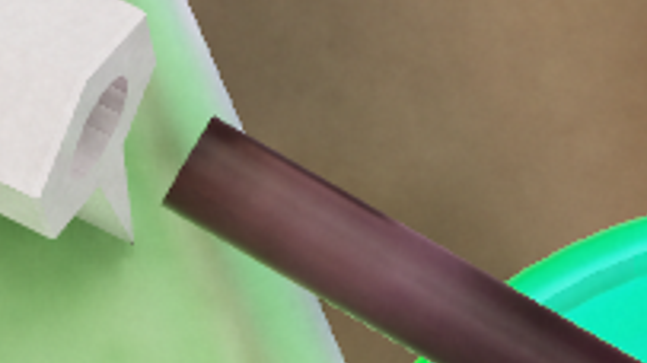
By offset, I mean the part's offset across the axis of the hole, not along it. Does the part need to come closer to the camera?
No.
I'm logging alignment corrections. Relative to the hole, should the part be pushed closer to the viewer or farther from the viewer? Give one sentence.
It should be pushed farther from the viewer.
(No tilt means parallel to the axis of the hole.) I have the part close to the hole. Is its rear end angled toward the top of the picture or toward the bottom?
Bottom
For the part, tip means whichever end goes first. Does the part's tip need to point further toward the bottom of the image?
Yes
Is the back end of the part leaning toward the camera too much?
No
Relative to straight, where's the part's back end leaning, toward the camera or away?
It's leaning away from the camera.
